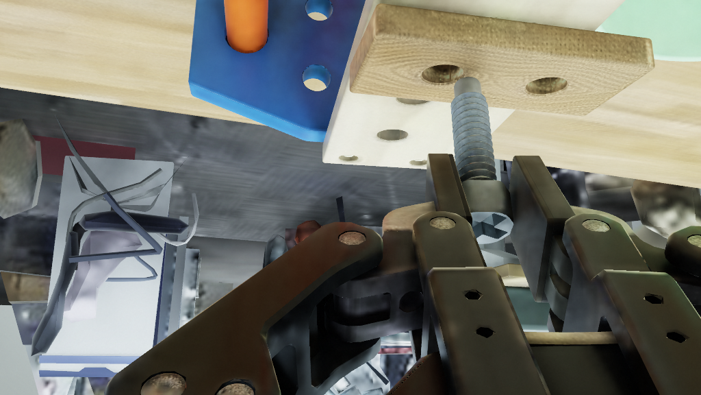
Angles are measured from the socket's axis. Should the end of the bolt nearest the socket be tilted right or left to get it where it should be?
right
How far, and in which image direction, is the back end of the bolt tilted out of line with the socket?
2.1° to the right
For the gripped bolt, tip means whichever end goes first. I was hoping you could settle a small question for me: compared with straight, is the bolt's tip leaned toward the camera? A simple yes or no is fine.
No
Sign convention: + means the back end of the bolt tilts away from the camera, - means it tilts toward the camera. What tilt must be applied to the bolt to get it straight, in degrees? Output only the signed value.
+17.7
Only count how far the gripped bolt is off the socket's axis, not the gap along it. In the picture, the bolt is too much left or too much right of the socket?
Too much right
